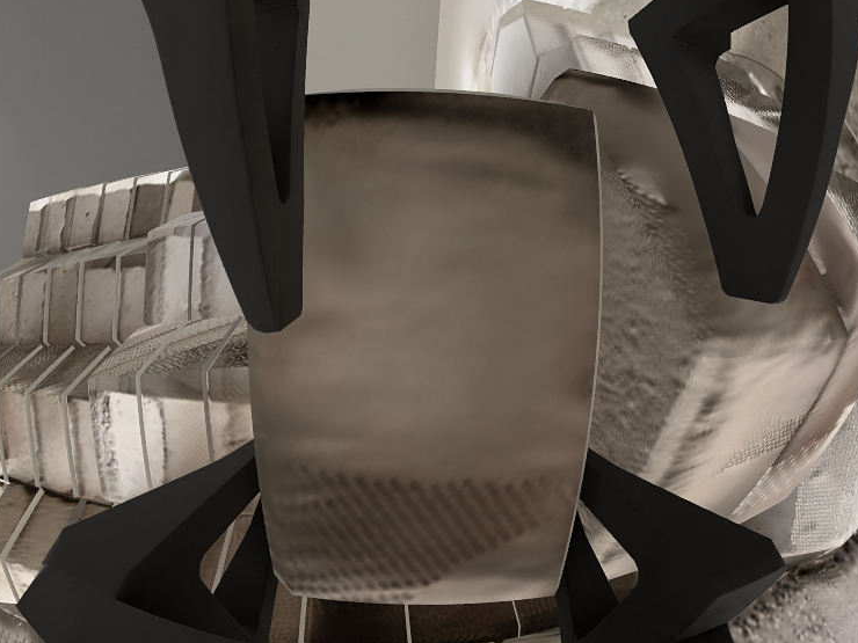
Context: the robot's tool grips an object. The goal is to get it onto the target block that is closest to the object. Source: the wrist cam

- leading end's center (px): (499, 331)
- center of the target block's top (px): (526, 332)
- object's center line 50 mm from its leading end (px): (386, 329)
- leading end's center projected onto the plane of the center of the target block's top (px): (527, 329)
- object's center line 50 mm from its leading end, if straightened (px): (386, 338)
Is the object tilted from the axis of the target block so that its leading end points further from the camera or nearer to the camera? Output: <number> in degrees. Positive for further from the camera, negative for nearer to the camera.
-4
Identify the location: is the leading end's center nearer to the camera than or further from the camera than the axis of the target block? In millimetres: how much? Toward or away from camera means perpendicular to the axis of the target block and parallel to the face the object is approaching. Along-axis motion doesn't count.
nearer, 0.8 mm
